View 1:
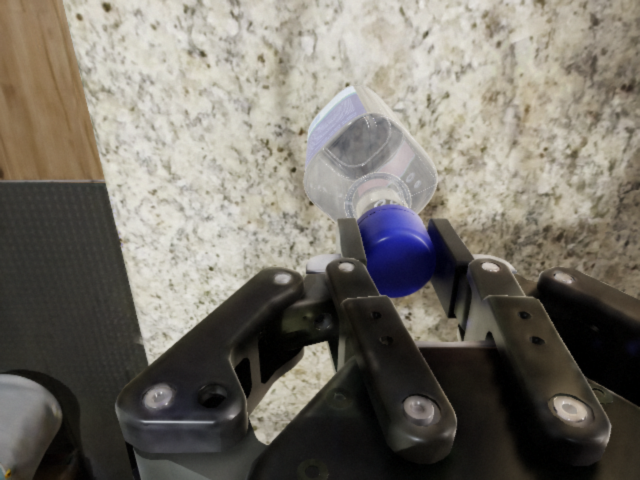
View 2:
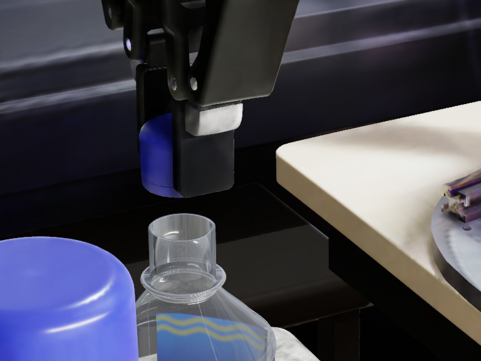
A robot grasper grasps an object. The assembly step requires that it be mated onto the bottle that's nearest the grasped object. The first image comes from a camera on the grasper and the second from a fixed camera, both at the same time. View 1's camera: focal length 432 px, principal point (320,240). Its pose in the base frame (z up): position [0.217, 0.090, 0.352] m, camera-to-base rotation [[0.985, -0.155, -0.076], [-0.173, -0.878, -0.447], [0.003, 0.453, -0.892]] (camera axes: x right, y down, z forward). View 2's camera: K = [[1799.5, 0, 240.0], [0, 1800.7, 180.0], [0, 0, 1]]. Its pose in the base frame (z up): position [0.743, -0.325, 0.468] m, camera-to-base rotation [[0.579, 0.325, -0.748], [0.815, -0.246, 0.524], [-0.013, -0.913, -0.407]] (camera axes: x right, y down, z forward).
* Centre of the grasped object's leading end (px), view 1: (387,238)
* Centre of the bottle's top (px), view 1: (383,222)
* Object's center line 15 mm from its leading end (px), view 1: (393,258)
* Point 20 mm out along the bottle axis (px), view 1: (390,242)
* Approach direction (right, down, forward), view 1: [0.00, -0.45, 0.89]
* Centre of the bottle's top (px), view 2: (181,227)
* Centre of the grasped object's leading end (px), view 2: (183,179)
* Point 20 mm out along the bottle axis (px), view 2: (180,178)
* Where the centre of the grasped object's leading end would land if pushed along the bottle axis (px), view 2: (184,225)
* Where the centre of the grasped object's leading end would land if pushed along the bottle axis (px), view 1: (381,219)
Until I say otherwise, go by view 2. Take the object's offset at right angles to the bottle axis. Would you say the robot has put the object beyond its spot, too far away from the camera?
Yes
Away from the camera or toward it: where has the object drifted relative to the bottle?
Away from it
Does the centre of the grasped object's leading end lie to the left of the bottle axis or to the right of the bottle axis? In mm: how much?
1 mm right
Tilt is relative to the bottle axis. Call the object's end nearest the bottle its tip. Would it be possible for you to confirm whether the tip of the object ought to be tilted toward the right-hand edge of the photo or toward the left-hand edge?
It ought to be tilted toward the left-hand edge.
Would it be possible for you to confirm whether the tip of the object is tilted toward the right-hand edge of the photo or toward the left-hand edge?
It is tilted toward the right-hand edge.
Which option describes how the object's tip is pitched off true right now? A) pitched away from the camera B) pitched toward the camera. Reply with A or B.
A
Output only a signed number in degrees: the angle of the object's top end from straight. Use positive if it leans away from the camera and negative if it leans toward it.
-1.6
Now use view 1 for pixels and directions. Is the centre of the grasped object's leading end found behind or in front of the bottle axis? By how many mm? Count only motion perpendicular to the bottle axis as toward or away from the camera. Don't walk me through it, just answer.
2 mm in front
